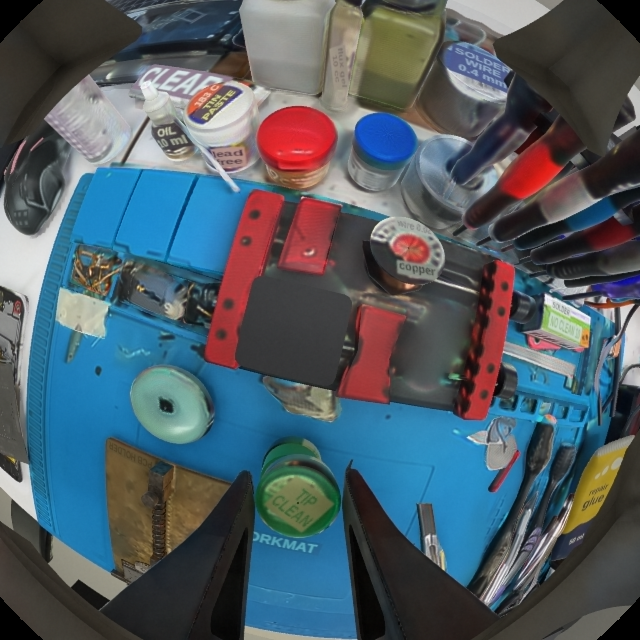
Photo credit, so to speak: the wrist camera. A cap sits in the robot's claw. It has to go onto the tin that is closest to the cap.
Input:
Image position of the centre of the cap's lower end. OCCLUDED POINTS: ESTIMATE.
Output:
(298,489)
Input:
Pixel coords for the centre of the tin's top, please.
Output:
(290,481)
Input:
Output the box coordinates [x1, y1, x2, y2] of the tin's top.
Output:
[260, 454, 321, 506]
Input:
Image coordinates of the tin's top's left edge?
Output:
(259,478)
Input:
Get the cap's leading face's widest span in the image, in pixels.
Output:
76 px
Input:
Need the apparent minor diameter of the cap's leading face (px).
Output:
69 px
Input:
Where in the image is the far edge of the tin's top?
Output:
(288,506)
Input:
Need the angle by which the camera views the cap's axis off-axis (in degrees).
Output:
16 degrees
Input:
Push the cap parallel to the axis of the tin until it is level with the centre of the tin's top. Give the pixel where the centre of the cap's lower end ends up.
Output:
(299,478)
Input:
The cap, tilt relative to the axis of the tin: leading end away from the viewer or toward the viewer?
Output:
away
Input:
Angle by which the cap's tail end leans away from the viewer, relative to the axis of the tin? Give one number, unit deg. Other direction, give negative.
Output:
-14
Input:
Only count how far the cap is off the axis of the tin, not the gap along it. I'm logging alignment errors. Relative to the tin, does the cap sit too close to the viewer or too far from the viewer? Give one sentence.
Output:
It sits too close to the viewer.
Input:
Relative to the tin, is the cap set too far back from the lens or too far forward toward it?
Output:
Too far forward toward the lens, 2.2 mm.
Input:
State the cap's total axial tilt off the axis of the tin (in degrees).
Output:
14 degrees
